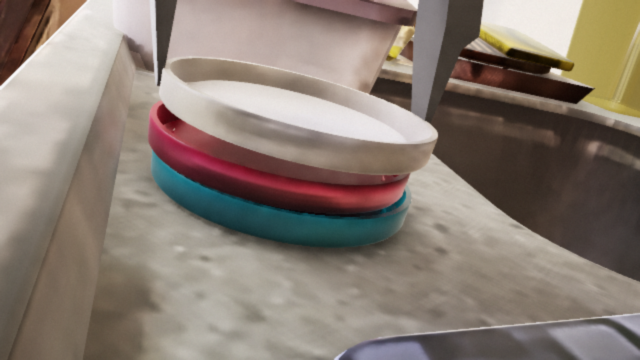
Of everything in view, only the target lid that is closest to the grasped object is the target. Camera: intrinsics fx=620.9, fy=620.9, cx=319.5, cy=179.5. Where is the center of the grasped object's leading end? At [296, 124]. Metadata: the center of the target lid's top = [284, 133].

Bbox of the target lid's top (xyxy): [150, 93, 411, 185]
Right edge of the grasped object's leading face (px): [425, 157]
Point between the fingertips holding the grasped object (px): [294, 131]
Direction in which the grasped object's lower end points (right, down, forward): [-0.25, 0.92, 0.30]
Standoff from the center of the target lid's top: 0.54 cm
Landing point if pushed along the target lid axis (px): [292, 141]
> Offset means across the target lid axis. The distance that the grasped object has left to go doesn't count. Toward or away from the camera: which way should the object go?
Away from the camera
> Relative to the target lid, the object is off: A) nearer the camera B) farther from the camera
A
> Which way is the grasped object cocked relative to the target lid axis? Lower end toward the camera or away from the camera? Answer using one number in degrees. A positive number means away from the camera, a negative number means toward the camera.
-1
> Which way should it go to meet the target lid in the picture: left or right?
Left
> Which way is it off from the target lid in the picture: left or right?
Right
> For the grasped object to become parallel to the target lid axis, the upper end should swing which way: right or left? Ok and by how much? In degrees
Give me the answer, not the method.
Left, 1°
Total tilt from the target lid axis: 2°
